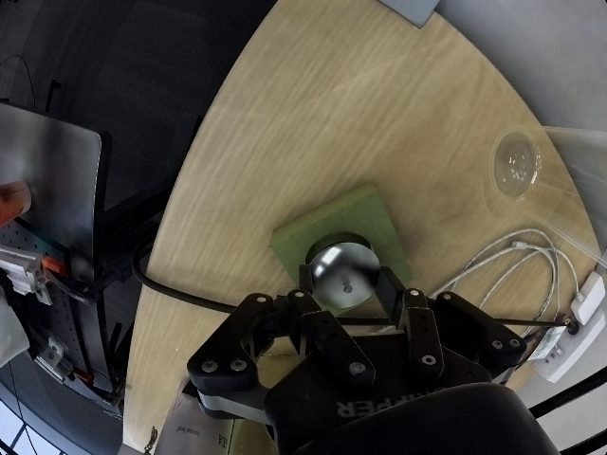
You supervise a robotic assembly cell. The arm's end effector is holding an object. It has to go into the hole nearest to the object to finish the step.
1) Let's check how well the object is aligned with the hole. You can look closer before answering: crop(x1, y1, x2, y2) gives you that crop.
crop(270, 190, 410, 330)
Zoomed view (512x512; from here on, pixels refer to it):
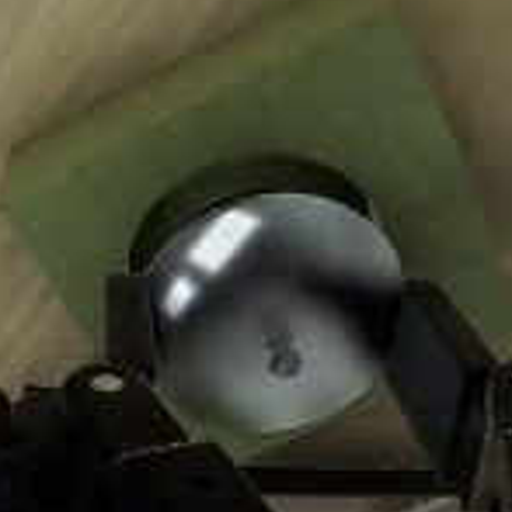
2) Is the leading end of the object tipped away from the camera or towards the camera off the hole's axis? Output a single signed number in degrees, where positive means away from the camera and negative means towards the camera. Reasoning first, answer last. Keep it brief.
Leading end at (266, 300)
20 mm back along its center line: (283, 358)
If it were straight, that would be at (282, 360)
The difference has a component of 2.0 px towards the camera
At about 4.7 px/mm, that's 2.0 / 4.7 = 0.4 mm
Its tail end leans asin(0.4 / 20) = 1° that way, so its leading end points away from the camera
Final answer: 1
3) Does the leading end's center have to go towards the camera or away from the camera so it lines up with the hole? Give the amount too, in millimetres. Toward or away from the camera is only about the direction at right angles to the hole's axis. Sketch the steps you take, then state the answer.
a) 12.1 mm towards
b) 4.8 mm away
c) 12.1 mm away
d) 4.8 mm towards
Leading end at (266, 300), hole at (258, 274)
Gap along the axis ≈ 18.3 mm
Pushed straight in, it lands at (253, 255)
Its miss has a component of 20.1 px towards the camera
Scale that way ≈ 4.17 px/mm
Offset = 20.1 / 4.17 = 4.8 mm
Final answer: b
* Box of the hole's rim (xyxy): [125, 152, 387, 381]
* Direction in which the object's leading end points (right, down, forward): [-0.02, -0.34, 0.94]
